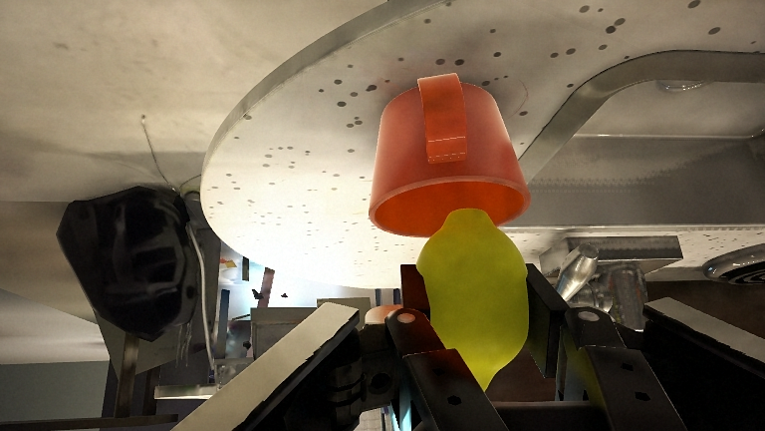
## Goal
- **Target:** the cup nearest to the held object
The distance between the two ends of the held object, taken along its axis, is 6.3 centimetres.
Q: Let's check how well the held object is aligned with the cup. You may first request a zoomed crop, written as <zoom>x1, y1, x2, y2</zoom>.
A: <zoom>250, 41, 640, 431</zoom>
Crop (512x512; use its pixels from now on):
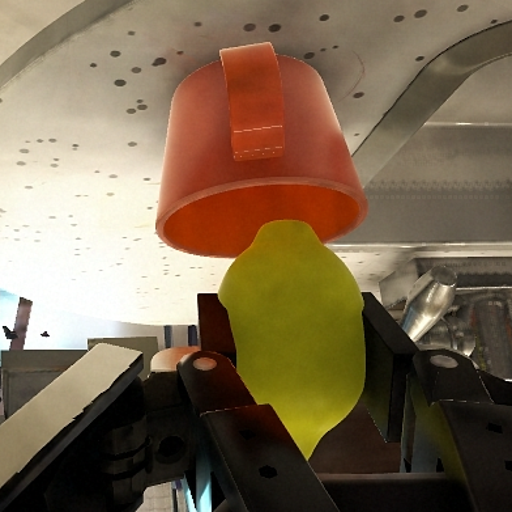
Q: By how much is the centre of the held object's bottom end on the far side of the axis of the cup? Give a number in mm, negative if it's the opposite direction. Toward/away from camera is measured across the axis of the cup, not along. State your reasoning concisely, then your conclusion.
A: Leading end at (285, 221), cup at (260, 226)
Gap along the axis ≈ 0.4 mm
Pushed straight in, it lands at (284, 220)
Its miss has a component of 3.4 px towards the camera
Scale that way ≈ 1.29 px/mm
Offset = 3.4 / 1.29 = 2.6 mm
=> -2.6
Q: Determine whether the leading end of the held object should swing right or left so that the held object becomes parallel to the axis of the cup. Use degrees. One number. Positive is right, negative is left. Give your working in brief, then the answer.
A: Leading end at (285, 221)
50 mm back along its center line: (293, 414)
If it were straight, that would be at (308, 413)
The difference has a component of 15.3 px left
At about 4.12 px/mm, that's 15.3 / 4.12 = 3.7 mm
Its tail end leans asin(3.7 / 50) = 4° that way, so its leading end points right
=> -4
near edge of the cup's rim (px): (253, 187)
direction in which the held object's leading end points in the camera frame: [0.01, -0.97, 0.26]
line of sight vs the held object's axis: 75 degrees
